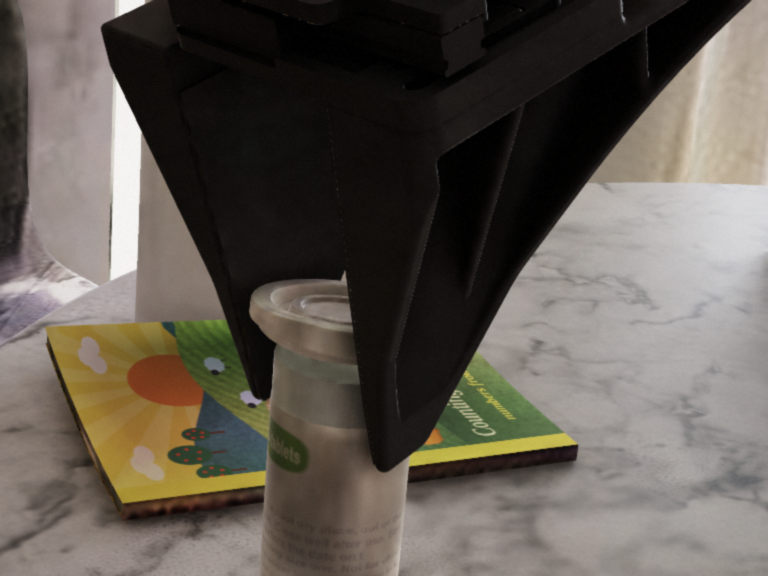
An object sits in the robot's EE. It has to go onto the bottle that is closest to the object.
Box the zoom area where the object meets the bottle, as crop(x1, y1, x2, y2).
crop(220, 220, 480, 480)
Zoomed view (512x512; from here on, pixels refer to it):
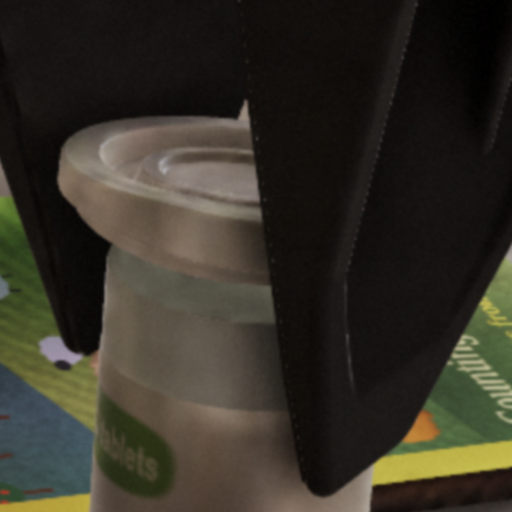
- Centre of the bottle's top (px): [249, 264]
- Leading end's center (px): [233, 228]
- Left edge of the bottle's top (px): [106, 252]
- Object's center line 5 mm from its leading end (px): [239, 180]
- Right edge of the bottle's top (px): [392, 276]
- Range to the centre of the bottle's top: 29.0 cm
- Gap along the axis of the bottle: 4.1 mm
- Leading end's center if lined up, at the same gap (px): [253, 225]
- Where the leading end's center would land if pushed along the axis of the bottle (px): [230, 267]
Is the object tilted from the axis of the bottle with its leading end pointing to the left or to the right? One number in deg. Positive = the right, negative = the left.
-2.9
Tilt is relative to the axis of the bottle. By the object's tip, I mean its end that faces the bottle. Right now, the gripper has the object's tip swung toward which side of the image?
Left
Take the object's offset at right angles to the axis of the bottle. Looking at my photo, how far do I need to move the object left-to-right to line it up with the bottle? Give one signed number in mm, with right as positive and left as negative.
+1.9 mm
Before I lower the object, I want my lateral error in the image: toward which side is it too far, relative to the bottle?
The left.
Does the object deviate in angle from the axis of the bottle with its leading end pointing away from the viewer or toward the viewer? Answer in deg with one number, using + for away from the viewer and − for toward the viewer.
-0.8
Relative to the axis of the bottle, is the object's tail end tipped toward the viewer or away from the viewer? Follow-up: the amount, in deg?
Away, 0.8°
